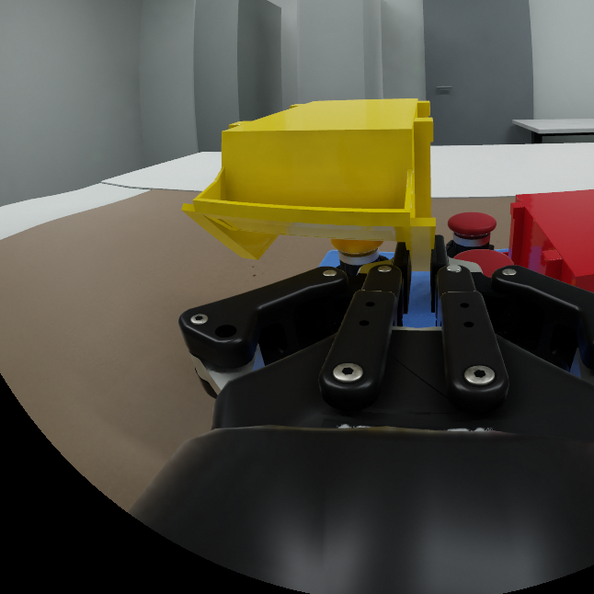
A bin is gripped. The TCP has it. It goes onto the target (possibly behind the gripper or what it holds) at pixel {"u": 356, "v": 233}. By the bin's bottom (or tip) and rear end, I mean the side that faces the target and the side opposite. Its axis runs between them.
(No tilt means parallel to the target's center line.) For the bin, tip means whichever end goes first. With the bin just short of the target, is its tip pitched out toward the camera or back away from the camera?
Back away from the camera

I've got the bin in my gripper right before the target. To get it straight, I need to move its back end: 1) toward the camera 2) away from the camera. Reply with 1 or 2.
2

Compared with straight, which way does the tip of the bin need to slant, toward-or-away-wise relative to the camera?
Toward the camera
